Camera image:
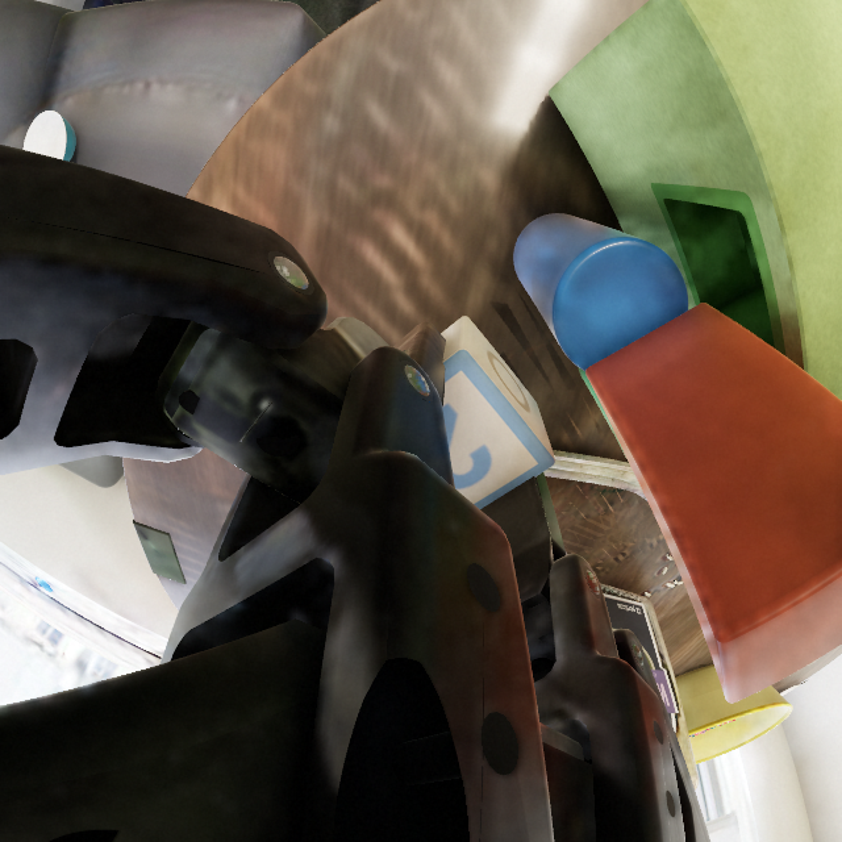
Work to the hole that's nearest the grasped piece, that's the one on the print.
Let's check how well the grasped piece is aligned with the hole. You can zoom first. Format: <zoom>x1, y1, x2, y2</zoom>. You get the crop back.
<zoom>322, 40, 842, 560</zoom>
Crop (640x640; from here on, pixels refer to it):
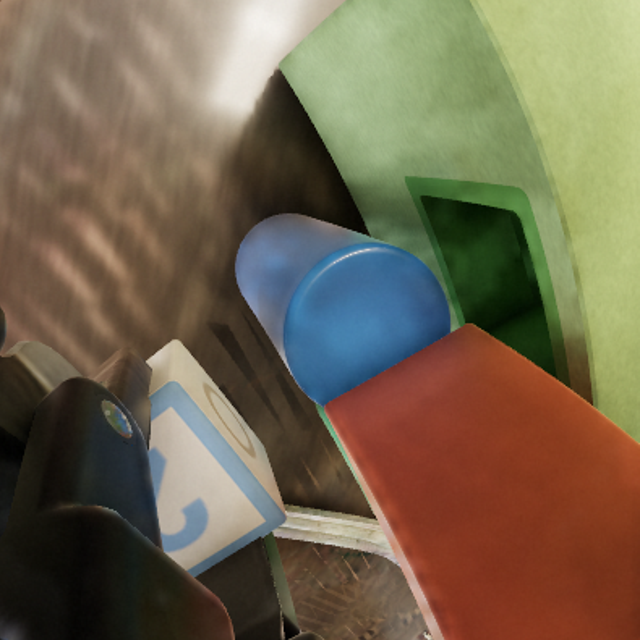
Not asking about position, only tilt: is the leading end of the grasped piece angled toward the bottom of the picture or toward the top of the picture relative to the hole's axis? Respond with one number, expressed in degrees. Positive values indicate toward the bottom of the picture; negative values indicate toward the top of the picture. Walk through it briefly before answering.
Leading end at [229, 419]
10 mm back along its center line: [185, 451]
If it were straight, that would be at [180, 444]
The difference has a component of 8.3 px toward the bottom of the picture
At about 5.52 px/mm, that's 8.3 / 5.52 = 1.5 mm
Its rear end leans asin(1.5 / 10) = 9° that way, so its leading end points toward the top of the picture
So: -9
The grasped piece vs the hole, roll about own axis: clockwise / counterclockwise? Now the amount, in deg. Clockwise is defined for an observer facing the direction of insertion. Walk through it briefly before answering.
Across its leading end, its midline runs from [175, 353] to [277, 480]
Matched to the hole, that would run from [175, 355] to [275, 476]
So it's rolled about 6° counterclockwise
So: Counterclockwise, 6°
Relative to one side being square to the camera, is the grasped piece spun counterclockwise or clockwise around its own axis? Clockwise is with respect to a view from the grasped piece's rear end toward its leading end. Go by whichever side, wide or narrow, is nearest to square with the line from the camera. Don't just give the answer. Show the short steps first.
Across its leading end, its midline runs from [175, 353] to [277, 480]
Square to the camera, that would run from [179, 350] to [279, 489]
So it's rolled about 19° clockwise
So: Clockwise
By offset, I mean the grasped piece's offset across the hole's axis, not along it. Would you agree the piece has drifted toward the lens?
No
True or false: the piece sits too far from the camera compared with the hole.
True
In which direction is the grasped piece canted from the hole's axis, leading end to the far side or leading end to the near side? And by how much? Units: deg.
Near side, 2°
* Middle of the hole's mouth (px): [490, 288]
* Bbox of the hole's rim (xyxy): [418, 194, 560, 404]
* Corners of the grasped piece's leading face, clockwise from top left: [176, 335], [266, 447], [291, 523], [174, 377]
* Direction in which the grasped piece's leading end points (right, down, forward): [0.75, -0.55, -0.36]
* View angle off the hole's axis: 65°
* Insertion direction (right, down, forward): [0.84, -0.43, -0.34]
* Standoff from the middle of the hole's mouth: 51.7 mm
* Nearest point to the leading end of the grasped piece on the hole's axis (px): [227, 423]
